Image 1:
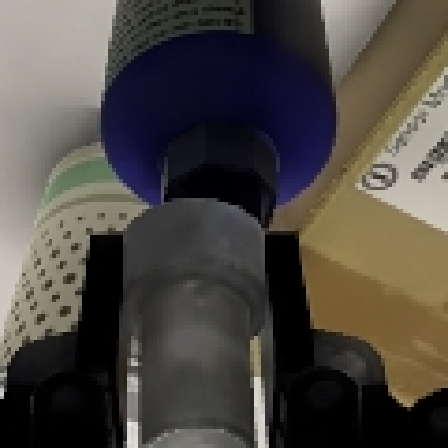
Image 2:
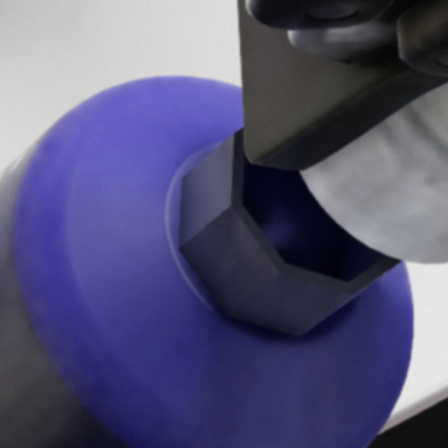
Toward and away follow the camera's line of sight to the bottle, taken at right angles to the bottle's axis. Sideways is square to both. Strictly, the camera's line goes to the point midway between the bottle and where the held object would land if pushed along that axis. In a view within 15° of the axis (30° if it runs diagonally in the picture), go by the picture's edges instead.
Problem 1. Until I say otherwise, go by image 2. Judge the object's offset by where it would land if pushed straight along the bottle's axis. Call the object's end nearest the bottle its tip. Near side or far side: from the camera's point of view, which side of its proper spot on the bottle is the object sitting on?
Far side
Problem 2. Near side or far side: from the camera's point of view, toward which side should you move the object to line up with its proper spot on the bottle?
Near side
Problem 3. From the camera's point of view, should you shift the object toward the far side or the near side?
The near side
